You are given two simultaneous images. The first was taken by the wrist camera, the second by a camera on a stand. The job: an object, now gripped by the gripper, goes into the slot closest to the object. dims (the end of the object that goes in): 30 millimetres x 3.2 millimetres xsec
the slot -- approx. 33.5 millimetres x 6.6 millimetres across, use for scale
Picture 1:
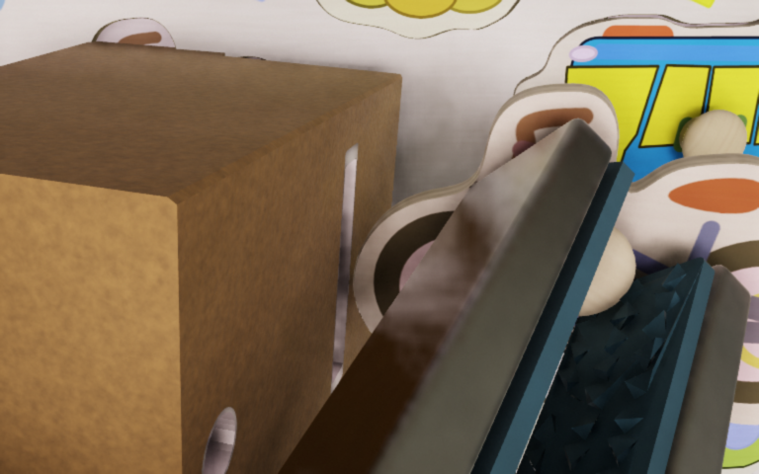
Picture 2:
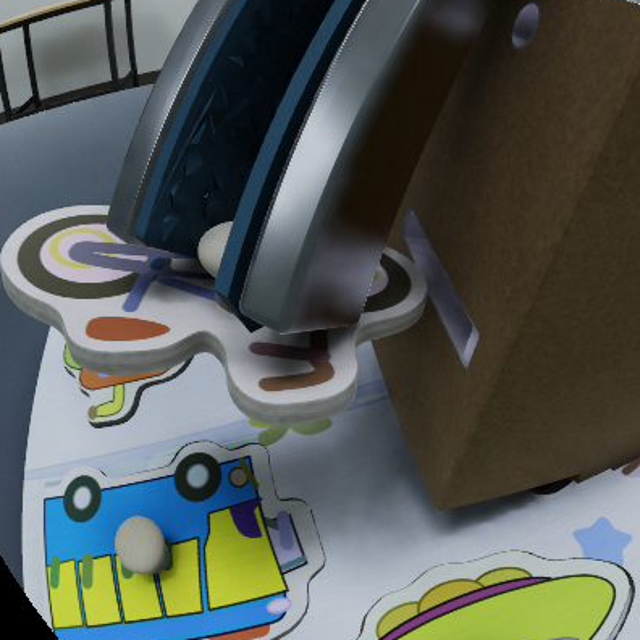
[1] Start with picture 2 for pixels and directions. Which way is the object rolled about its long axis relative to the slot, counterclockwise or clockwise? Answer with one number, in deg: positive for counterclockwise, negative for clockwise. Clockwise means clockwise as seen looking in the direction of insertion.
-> +9
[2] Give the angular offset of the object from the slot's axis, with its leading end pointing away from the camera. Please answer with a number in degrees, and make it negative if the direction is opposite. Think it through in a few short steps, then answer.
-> If it were straight, the object would be seen about 68° from end-on
It's seen about 69° from end-on
Its rear end leans 69 - 68 = 1° away from the camera, so its leading end points toward the camera
Answer: -1
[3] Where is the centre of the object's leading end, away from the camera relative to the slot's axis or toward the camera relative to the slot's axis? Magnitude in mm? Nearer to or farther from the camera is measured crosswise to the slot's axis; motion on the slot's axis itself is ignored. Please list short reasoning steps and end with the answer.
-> Picture 2: leading end at (422, 281), slot at (432, 274)
Picture 1: leading end at (355, 273), slot at (344, 273)
Let g be the gap along the axis, d the offset away from picture 2's camera, and s the offset downward in picture 2
s ≈ 1.2 mm
In picture 2 it looks 1.7 mm out along the axis: 0.92 g + 0.39 d = 1.7
In picture 1 it looks -0.3 mm across the axis (down is positive): 0.51 d - 0.86 s = -0.3
Solving: g = 1.2 mm, d = 1.4 mm
Answer: away, 1.4 mm
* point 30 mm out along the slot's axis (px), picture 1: (553, 306)
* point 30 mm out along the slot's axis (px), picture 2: (254, 263)
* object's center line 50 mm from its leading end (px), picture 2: (127, 255)
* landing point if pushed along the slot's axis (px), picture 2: (428, 281)
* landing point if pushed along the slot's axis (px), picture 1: (346, 272)
